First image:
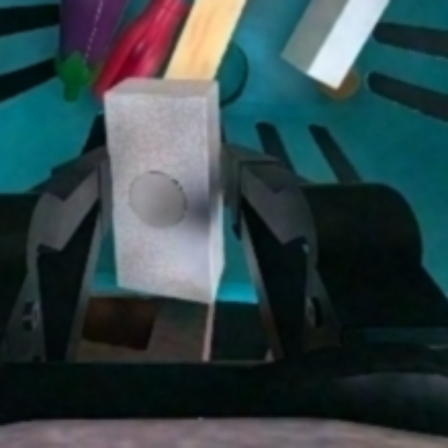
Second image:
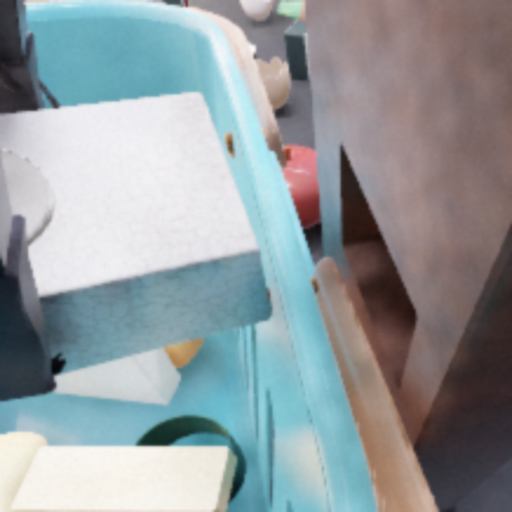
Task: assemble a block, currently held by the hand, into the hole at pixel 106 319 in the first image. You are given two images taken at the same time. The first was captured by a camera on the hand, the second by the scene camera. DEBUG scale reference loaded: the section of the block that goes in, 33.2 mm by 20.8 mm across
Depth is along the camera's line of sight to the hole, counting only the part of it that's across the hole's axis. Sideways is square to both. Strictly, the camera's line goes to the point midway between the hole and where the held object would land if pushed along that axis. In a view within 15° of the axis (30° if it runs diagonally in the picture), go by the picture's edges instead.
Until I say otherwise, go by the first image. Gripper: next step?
Tilt the block's rear end 4 degrees right, pivoting on its leading end. Turn it 7 degrees counterclockwise, as seen from its rear end. Move the block 22.7 mm left and 1.0 mm away from the camera. Then slide it straight in.
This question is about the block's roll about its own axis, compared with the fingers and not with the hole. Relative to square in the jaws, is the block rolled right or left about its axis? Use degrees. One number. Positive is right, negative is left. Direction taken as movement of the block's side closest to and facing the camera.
-17
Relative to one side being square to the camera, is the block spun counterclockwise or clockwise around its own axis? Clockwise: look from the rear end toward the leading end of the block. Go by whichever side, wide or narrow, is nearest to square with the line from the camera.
Clockwise
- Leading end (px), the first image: (171, 276)
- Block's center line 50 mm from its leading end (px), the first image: (164, 139)
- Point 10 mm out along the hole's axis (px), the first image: (106, 293)
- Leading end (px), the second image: (240, 213)
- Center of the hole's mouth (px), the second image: (371, 272)
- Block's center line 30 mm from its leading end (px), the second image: (55, 249)
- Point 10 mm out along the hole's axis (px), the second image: (310, 285)
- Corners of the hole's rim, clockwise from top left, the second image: (339, 138), (417, 316), (399, 392), (341, 245)
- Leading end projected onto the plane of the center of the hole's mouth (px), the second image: (332, 196)
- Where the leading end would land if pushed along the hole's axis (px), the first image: (170, 321)
